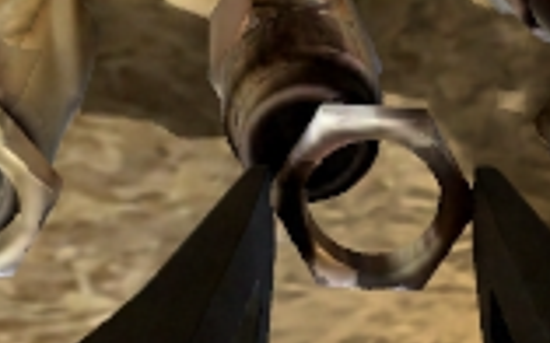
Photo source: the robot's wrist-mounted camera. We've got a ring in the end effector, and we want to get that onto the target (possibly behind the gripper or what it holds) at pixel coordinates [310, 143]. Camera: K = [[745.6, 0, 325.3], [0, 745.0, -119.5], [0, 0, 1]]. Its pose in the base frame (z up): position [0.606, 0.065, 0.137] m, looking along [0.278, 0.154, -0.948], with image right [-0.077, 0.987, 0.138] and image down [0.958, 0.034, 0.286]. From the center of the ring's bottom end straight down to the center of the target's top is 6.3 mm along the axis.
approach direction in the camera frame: [-0.14, -0.29, 0.95]
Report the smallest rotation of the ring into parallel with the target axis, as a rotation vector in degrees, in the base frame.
[-12, 9, 0]
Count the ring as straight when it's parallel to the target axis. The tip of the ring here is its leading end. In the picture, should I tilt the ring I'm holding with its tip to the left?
Yes
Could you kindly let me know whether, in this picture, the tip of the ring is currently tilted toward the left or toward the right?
The tip is tilted toward the right.
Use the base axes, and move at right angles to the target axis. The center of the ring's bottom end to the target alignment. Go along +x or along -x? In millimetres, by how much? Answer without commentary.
-x, 3.4 mm
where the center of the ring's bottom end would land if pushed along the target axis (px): x=363, y=162
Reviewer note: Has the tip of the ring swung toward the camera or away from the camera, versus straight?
The tip has swung 12° away from the camera.
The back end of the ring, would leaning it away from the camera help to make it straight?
Yes
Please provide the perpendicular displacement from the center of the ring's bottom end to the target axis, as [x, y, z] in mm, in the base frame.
[-3.4, -8.4, 0.0]
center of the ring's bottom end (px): x=372, y=190
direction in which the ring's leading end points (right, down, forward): [0.06, -0.12, 0.99]
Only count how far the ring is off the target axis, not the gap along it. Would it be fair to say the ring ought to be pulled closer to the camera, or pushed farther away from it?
pulled
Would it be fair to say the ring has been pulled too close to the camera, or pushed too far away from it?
pushed
